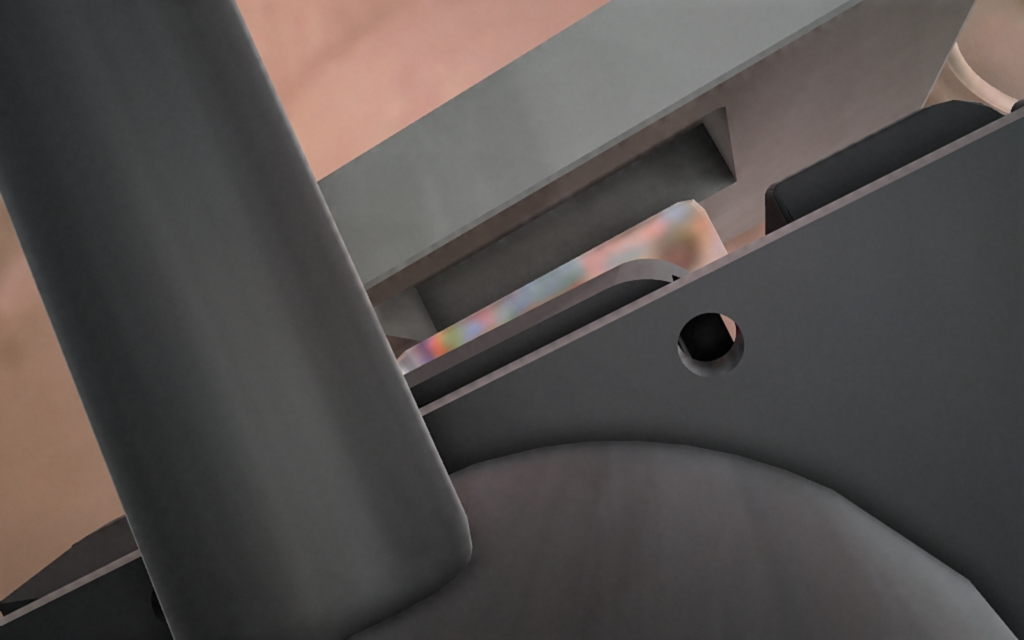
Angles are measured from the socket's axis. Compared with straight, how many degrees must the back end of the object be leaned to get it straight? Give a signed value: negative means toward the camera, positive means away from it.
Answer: +4.0°
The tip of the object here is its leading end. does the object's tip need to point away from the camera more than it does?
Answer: no
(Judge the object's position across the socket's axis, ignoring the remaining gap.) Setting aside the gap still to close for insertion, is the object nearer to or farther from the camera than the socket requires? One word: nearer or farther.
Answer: farther
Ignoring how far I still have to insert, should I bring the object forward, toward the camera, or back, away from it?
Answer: I should bring it forward.
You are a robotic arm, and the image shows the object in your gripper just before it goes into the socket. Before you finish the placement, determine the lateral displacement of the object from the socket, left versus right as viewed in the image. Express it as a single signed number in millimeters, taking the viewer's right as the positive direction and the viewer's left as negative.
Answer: -3.2 mm
